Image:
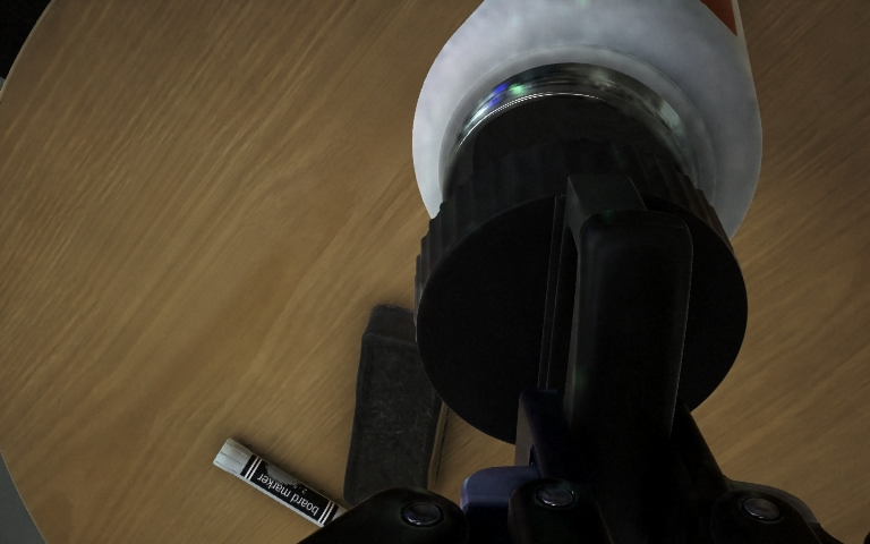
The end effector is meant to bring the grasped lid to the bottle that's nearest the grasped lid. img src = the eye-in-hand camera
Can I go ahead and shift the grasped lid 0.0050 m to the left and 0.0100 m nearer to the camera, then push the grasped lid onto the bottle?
No. Tilt the grasped lid's rear end 14° to the left and 3° nearer to the camera, pivoting on its leading end. Then make that move, and slide it straight on.

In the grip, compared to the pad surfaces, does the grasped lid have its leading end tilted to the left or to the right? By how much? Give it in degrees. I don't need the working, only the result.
2° left

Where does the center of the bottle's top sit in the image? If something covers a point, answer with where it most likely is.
(562, 212)

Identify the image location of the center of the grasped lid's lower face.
(568, 276)

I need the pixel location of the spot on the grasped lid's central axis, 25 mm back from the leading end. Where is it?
(582, 345)

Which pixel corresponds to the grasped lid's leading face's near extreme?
(610, 138)

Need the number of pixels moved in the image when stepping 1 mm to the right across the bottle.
4.4

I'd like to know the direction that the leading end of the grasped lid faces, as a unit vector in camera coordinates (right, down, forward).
[0.00, -0.55, 0.83]

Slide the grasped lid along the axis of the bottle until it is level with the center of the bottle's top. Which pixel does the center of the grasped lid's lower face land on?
(573, 255)

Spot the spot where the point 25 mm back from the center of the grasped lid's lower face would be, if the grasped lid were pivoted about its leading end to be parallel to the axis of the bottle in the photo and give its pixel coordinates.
(553, 334)
